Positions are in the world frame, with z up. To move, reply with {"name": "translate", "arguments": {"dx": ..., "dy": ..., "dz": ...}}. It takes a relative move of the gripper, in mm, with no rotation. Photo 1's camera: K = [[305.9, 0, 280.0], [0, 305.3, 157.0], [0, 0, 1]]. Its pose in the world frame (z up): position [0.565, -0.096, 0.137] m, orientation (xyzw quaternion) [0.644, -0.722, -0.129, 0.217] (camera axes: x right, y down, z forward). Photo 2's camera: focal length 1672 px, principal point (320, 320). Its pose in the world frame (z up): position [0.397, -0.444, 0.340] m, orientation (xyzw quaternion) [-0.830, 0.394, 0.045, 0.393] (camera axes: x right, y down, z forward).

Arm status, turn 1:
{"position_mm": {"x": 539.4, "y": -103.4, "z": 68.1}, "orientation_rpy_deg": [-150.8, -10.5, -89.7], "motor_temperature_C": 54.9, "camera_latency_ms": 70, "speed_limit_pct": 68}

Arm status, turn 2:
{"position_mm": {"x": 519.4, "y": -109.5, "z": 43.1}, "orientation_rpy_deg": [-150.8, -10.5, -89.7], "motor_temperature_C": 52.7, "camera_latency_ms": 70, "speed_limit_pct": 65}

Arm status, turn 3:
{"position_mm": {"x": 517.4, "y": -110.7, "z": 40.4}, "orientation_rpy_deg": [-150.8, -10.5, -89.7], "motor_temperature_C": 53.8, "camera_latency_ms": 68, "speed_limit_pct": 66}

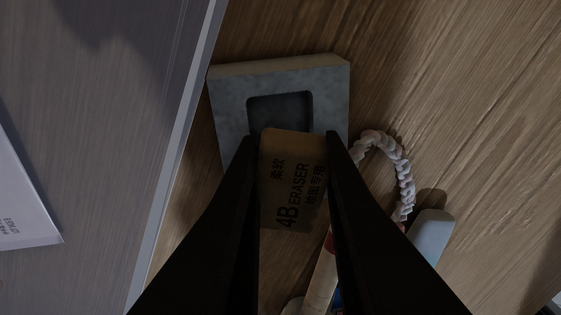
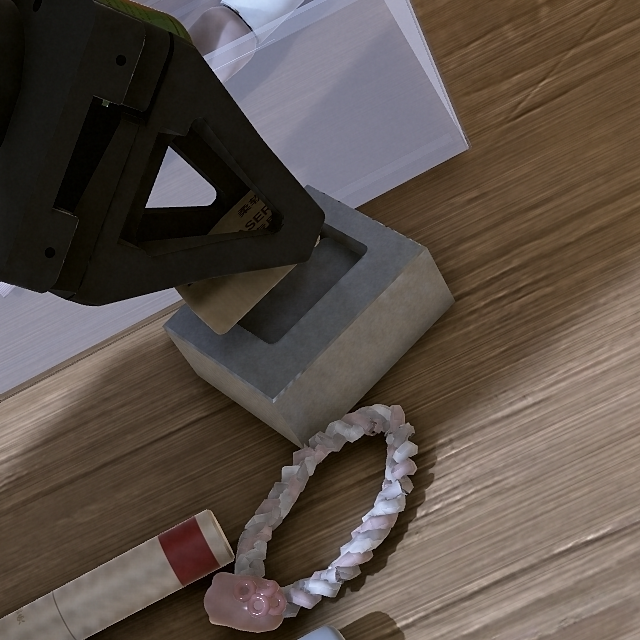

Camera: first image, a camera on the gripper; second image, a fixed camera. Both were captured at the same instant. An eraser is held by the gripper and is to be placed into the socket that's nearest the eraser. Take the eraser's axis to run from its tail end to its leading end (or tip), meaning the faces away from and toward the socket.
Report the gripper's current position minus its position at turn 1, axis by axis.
{"x": -22.0, "y": -7.3, "z": -27.7}
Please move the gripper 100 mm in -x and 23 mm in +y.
{"name": "translate", "arguments": {"dx": -100.0, "dy": 23.0, "dz": 0.0}}
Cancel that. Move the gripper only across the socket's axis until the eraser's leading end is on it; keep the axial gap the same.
{"name": "translate", "arguments": {"dx": 7.8, "dy": 0.0, "dz": 0.0}}
